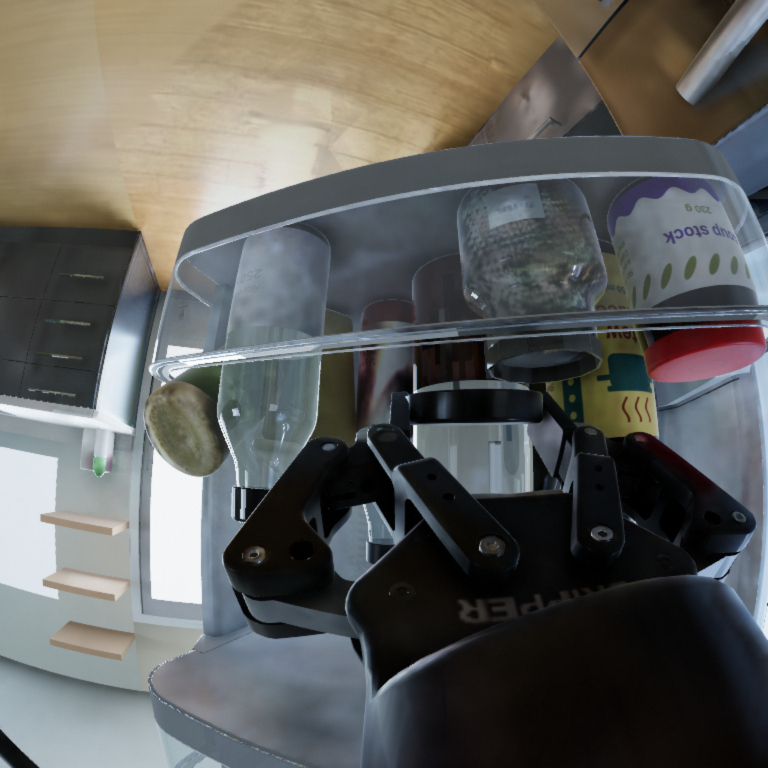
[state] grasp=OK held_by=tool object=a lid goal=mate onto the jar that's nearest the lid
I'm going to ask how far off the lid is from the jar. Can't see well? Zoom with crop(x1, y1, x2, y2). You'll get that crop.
crop(260, 150, 710, 600)
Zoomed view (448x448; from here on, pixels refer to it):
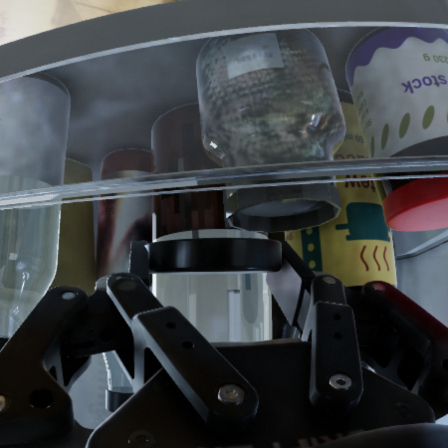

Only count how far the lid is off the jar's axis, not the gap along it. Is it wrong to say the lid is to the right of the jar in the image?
Yes

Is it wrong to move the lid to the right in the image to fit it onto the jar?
No

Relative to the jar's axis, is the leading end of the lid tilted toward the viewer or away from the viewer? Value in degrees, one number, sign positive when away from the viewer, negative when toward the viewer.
-7

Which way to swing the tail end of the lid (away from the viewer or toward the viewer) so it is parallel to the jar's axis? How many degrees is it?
7 deg toward

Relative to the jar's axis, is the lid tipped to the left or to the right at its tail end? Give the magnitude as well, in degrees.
1 deg left

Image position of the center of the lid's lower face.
x=212, y=245

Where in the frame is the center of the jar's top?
x=284, y=218

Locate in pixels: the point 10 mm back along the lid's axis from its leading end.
x=212, y=268

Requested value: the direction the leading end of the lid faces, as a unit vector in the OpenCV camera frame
[0.01, -0.99, 0.12]

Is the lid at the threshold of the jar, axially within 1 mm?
no

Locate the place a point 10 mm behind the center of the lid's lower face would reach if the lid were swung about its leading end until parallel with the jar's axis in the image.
x=213, y=268

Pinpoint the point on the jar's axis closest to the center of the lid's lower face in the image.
x=286, y=244

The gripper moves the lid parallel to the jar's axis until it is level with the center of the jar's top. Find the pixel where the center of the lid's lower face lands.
x=211, y=218
